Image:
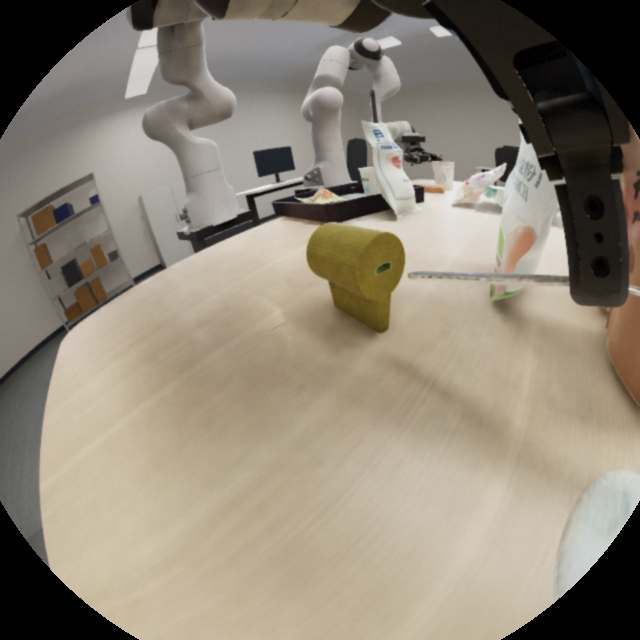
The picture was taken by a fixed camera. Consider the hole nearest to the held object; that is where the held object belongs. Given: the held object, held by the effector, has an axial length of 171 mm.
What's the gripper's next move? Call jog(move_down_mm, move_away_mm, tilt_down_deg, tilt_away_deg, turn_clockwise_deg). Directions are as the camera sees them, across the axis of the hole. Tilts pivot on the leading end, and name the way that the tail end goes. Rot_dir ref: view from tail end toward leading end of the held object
jog(1.1, 1.7, 15, 5, 0)
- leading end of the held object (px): (409, 274)
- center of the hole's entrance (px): (383, 267)
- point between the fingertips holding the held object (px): (597, 272)
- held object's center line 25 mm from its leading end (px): (454, 275)
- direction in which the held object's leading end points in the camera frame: [-0.55, -0.13, 0.83]
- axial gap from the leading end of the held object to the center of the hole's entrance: 19 mm
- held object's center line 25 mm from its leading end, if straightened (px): (452, 290)
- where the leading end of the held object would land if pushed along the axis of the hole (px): (382, 265)
